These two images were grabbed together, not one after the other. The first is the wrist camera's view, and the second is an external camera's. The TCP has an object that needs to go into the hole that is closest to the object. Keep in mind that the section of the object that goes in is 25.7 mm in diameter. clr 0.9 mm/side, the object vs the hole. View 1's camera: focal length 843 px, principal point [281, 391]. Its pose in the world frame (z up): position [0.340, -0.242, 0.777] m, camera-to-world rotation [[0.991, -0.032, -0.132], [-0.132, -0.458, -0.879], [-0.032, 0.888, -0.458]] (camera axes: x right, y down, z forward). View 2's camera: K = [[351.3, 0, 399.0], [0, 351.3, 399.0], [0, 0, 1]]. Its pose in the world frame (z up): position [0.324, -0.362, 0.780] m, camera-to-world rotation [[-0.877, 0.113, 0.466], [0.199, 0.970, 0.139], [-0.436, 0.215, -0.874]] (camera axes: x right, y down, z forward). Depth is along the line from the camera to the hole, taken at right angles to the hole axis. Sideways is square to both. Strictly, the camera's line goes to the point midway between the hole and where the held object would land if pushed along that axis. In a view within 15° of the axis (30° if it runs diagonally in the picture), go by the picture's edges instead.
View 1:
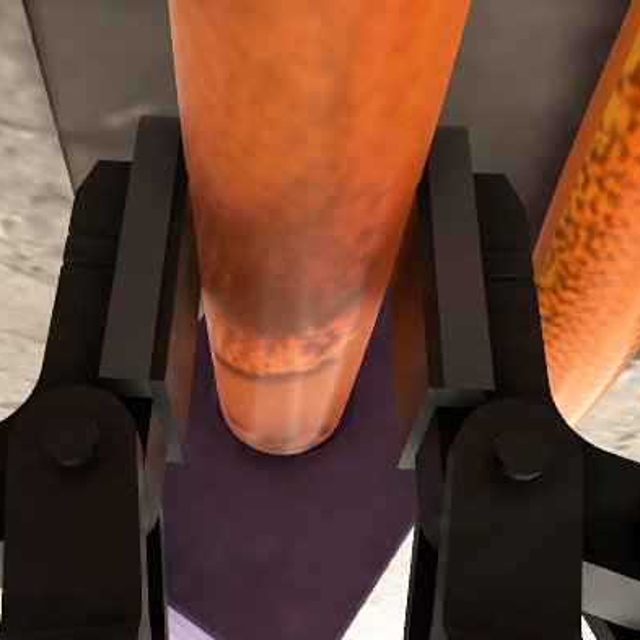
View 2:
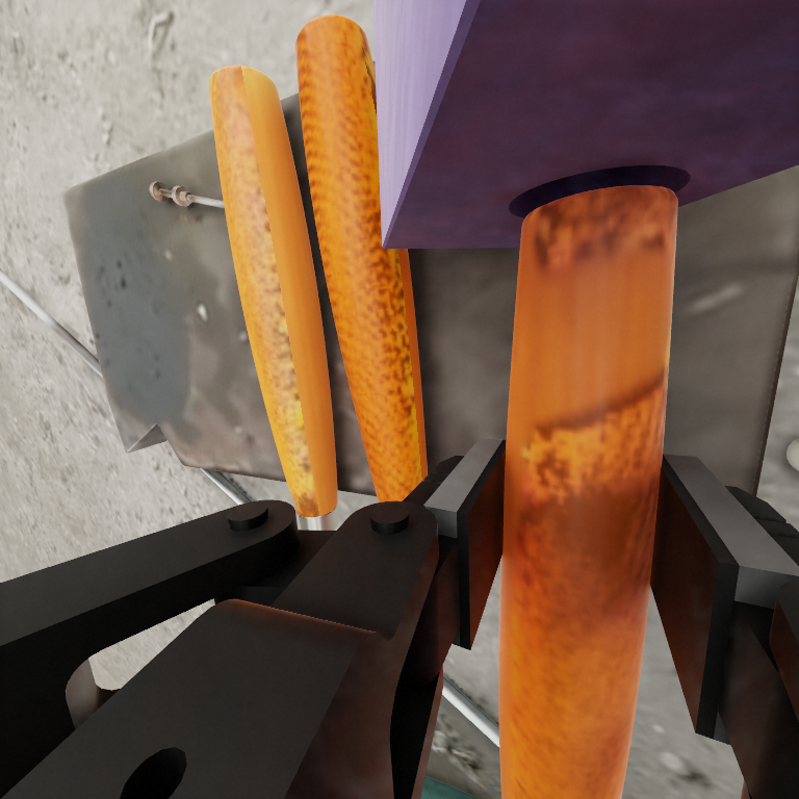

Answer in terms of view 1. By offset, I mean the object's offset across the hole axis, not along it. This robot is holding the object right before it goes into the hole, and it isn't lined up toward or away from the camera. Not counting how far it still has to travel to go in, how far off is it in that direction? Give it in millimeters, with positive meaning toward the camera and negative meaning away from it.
+4.1 mm
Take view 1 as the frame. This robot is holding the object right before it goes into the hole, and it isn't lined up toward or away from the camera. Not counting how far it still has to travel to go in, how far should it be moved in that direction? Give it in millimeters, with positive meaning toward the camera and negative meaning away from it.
-4.1 mm
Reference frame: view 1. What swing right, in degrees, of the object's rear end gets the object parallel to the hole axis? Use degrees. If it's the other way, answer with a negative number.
1
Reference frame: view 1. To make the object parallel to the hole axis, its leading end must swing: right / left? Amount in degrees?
1° left
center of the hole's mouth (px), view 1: [284, 387]
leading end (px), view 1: [281, 401]
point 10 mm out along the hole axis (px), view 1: [288, 361]
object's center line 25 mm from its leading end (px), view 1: [287, 330]
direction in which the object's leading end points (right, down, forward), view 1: [-0.04, 0.45, 0.89]
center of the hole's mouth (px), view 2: [589, 198]
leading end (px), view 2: [593, 206]
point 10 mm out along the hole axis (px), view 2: [584, 258]
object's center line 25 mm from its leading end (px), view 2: [583, 356]
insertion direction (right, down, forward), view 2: [-0.03, -0.97, -0.22]
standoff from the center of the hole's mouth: 2.4 mm
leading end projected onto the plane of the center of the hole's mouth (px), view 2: [594, 190]
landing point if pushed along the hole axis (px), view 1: [280, 406]
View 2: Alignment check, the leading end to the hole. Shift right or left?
left
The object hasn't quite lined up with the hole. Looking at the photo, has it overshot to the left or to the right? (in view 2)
It has overshot to the right.
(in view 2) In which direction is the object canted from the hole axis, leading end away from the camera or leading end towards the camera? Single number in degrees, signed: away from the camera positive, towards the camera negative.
0
